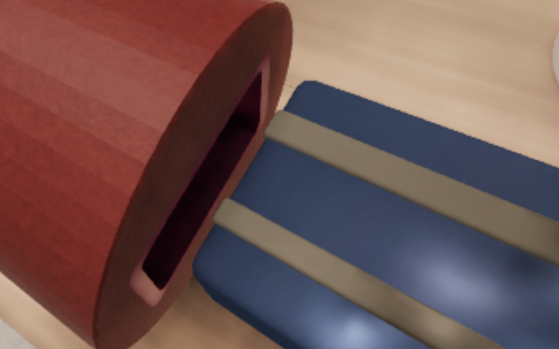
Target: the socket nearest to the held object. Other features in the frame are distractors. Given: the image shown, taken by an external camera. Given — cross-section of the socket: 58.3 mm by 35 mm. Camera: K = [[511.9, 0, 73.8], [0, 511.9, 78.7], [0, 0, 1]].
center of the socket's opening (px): [209, 183]
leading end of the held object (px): [250, 186]
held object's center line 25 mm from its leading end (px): [352, 239]
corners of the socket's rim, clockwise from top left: [262, 64], [260, 125], [161, 293], [139, 265]
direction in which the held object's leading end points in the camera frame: [-0.74, -0.36, 0.57]
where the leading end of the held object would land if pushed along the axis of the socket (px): [217, 169]
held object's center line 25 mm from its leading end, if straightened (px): [352, 239]

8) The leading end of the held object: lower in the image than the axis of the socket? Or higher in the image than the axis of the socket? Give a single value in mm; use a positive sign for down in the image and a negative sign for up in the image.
-4.3

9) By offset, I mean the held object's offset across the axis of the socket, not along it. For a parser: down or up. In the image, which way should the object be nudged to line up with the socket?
down

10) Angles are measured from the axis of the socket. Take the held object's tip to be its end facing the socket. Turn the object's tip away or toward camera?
toward

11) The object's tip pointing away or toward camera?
away

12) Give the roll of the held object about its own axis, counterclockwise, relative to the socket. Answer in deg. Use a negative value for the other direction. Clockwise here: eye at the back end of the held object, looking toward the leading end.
+1
